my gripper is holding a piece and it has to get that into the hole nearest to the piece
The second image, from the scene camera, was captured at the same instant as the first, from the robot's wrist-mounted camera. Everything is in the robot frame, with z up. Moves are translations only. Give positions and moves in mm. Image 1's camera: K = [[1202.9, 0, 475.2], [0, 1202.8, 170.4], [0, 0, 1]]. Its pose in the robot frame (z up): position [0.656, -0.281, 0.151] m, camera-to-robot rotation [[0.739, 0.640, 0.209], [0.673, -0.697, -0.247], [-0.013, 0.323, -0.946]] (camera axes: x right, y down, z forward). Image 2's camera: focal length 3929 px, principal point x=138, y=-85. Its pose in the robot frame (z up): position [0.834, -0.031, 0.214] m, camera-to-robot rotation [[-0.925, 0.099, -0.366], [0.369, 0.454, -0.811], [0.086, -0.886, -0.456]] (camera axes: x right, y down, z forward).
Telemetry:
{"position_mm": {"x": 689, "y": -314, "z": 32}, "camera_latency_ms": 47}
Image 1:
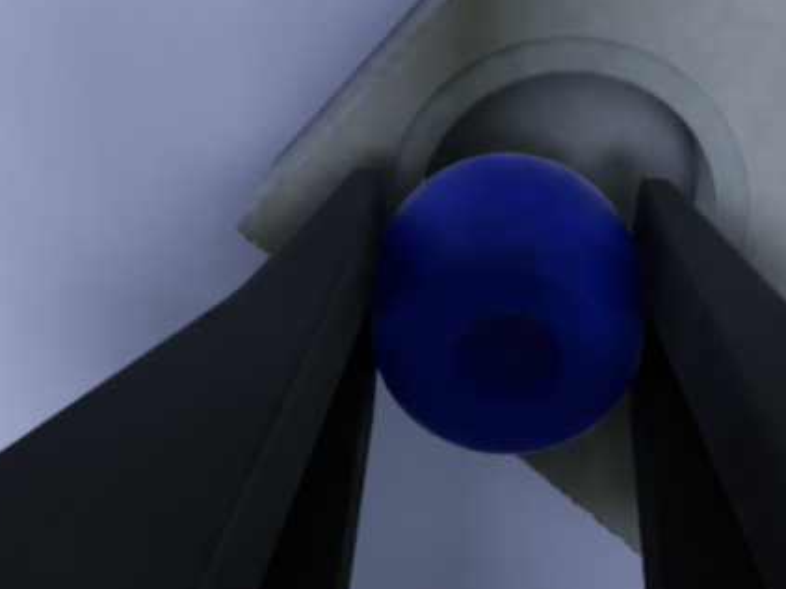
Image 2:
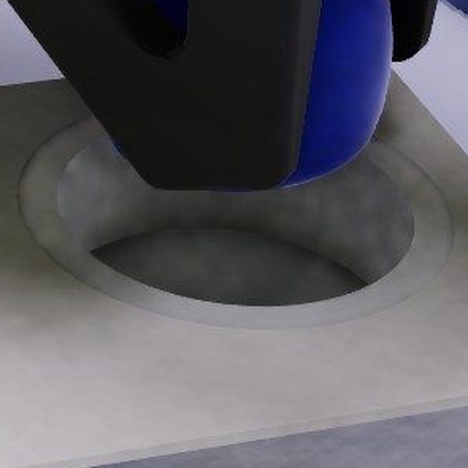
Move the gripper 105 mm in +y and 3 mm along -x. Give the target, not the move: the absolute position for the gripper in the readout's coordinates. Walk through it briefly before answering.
Now at {"x": 689, "y": -314, "z": 32}
Move by {"x": -3, "y": 105, "z": 0}
x: 689 - 3 = 686
y: -314 + 105 = -209
z: 32 + 0 = 32
So: {"x": 686, "y": -209, "z": 32}
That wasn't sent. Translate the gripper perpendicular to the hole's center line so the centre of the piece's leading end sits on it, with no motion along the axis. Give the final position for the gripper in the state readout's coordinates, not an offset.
{"x": 692, "y": -307, "z": 32}
